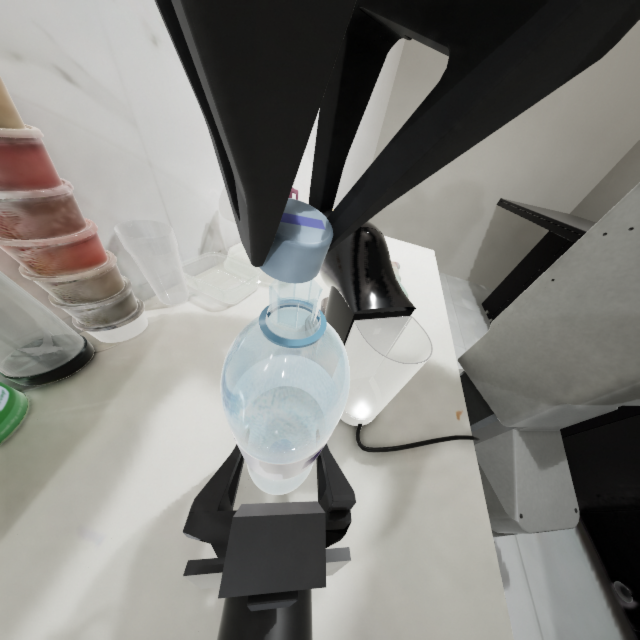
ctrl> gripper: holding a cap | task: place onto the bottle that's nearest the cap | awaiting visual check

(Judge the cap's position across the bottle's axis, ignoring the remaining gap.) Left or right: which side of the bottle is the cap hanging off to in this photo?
left

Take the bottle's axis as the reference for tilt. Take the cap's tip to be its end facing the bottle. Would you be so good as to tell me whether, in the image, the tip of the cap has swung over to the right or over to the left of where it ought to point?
It has swung 9° over to the left.

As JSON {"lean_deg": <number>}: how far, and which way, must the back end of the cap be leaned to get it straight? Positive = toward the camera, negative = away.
{"lean_deg": -15}

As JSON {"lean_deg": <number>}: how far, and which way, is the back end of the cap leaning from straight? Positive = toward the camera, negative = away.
{"lean_deg": 15}

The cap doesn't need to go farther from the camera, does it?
No, it doesn't.
